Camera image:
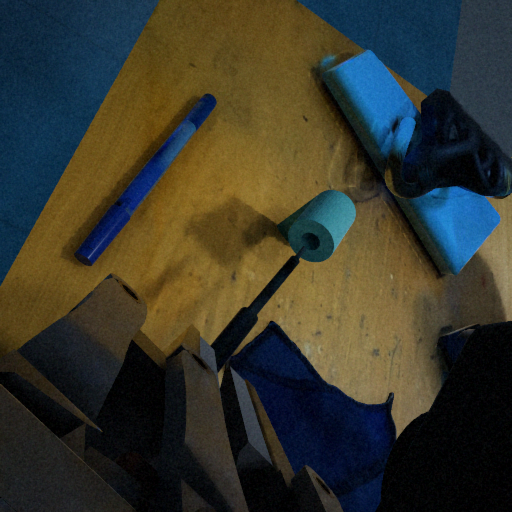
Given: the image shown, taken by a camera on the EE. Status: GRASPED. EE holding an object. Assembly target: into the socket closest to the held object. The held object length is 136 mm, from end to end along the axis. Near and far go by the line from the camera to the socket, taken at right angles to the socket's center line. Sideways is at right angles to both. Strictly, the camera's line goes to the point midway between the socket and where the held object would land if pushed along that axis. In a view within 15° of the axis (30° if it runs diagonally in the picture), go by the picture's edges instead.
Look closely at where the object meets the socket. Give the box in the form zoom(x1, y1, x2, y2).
zoom(260, 210, 360, 310)
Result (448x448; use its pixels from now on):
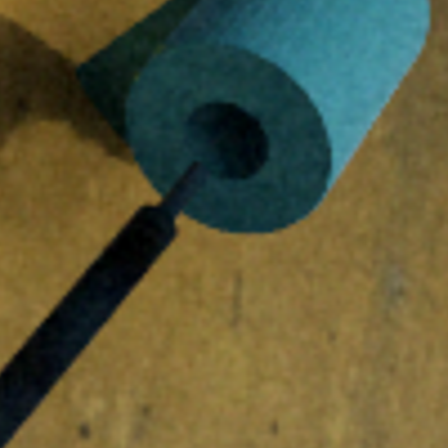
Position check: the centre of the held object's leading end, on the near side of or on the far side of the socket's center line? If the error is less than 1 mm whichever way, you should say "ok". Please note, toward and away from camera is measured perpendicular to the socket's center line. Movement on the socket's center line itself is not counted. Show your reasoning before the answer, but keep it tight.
Leading end at (200, 171), socket at (226, 140)
Gap along the axis ≈ 6.5 mm
Pushed straight in, it lands at (223, 140)
Its miss has a component of 1.2 px to the far side
Scale that way ≈ 7.67 px/mm
Offset = 1.2 / 7.67 = 0.2 mm
Final answer: ok
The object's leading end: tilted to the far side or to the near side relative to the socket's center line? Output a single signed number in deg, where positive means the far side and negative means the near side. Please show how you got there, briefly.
If it were straight, the object would be seen about 38° from end-on
It's seen about 47° from end-on
Its tail end leans 47 - 38 = 9° to the far side, so its leading end points to the near side
Final answer: -9
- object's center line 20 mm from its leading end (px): (104, 290)
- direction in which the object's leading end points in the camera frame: [0.53, -0.58, 0.62]
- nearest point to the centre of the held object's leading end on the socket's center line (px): (202, 171)
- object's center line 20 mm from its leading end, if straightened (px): (120, 275)
